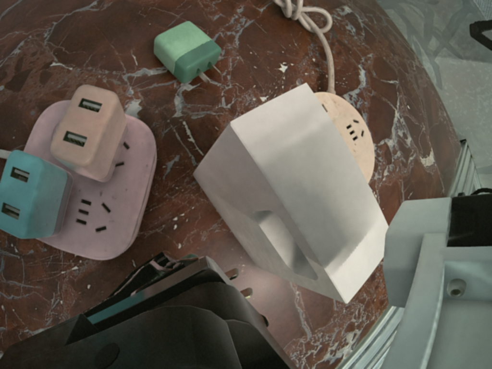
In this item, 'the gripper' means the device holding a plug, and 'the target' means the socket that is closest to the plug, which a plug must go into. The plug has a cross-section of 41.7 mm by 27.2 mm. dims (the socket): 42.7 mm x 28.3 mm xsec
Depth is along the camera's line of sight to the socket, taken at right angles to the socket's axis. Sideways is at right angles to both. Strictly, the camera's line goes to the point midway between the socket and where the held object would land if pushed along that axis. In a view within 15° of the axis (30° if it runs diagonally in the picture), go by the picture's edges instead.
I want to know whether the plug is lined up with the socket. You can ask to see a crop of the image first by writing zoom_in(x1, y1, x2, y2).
zoom_in(210, 170, 360, 320)
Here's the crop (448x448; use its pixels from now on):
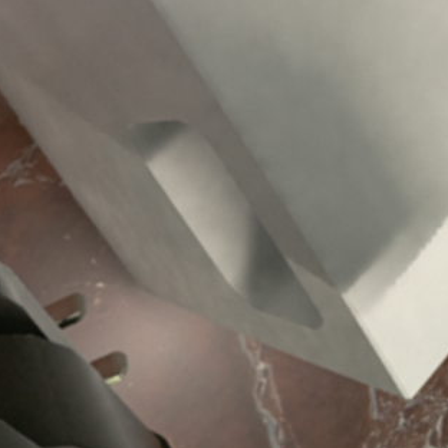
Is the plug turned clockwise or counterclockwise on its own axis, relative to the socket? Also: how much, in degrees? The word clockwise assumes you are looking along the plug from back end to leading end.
clockwise, 8°
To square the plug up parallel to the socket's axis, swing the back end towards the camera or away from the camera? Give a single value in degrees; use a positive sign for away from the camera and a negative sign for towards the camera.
-22
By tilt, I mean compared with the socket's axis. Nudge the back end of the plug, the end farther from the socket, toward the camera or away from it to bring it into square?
Toward the camera
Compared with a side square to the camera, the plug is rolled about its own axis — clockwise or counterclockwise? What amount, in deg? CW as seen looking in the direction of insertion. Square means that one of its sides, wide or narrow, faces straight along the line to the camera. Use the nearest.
clockwise, 33°
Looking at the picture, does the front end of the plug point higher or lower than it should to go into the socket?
lower
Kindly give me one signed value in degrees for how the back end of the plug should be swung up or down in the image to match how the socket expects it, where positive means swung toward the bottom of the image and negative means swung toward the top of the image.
+15°
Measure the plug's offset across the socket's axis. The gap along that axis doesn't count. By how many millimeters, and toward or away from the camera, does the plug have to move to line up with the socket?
3 mm away from the camera.
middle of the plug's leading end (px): [106, 333]
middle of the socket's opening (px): [223, 227]
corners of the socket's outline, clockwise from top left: [119, 125], [192, 118], [335, 336], [243, 305]
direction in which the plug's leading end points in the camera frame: [0.88, -0.48, -0.07]
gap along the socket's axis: 2.6 cm
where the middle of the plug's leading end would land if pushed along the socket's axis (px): [229, 226]
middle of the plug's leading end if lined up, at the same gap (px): [102, 331]
